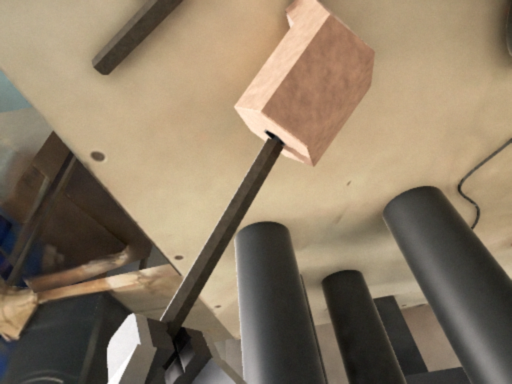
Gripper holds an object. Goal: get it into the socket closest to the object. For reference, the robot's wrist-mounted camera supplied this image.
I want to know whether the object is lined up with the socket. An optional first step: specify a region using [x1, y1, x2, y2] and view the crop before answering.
[220, 100, 320, 200]
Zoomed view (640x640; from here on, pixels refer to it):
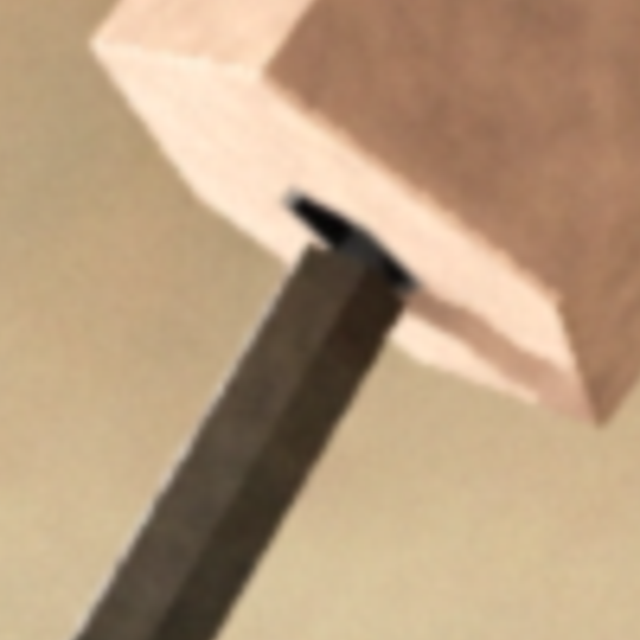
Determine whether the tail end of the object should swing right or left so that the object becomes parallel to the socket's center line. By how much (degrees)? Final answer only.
5° left
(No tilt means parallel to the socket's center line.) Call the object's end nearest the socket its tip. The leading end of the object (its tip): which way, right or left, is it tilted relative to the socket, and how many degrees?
Left, 5°
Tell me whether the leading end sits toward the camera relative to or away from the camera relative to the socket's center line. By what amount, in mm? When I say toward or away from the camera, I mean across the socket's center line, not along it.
2.4 mm away
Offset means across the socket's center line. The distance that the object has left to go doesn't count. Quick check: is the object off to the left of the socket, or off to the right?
It's off to the right.
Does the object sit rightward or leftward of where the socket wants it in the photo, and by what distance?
Rightward, 1.7 mm
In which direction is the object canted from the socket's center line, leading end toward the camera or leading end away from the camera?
Away
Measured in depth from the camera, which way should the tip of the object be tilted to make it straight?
Toward the camera
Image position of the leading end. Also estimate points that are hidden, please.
x=350, y=281
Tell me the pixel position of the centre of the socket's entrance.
x=350, y=242
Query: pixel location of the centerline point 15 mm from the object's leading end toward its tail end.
x=255, y=445
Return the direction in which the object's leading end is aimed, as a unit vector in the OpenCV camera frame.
[0.49, -0.85, 0.18]
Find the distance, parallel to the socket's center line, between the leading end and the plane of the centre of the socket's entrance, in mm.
1.9 mm
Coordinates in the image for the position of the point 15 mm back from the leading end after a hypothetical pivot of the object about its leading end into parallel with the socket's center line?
x=237, y=440
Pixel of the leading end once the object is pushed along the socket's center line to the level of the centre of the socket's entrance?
x=364, y=261
